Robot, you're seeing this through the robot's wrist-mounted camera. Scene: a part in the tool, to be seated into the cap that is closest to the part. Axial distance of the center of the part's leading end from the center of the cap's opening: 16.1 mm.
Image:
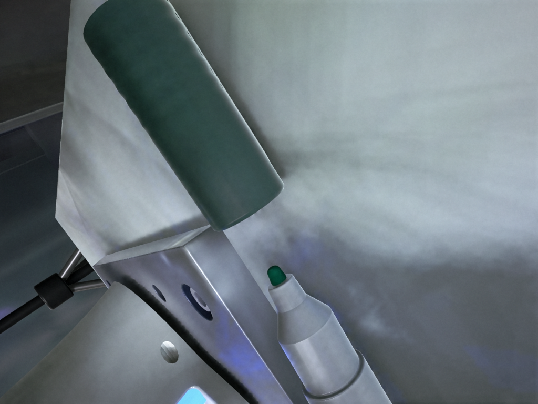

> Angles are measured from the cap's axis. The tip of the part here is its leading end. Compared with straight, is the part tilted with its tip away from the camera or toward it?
It's tilted with its tip away from the camera.

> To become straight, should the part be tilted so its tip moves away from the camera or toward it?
It should be tilted so its tip moves toward the camera.

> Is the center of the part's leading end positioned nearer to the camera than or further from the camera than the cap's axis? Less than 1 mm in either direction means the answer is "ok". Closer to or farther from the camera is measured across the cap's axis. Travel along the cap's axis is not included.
Further

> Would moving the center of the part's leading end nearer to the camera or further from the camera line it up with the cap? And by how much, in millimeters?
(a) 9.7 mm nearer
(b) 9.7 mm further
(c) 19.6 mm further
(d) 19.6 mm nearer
a

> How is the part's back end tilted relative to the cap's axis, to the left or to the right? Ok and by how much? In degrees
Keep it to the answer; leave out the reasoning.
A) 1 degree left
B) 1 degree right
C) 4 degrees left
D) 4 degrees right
C
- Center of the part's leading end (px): (271, 267)
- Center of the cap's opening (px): (250, 208)
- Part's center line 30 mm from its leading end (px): (331, 370)
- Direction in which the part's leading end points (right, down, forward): [-0.49, -0.87, -0.07]
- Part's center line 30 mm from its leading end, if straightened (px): (334, 361)
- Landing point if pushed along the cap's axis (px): (234, 211)
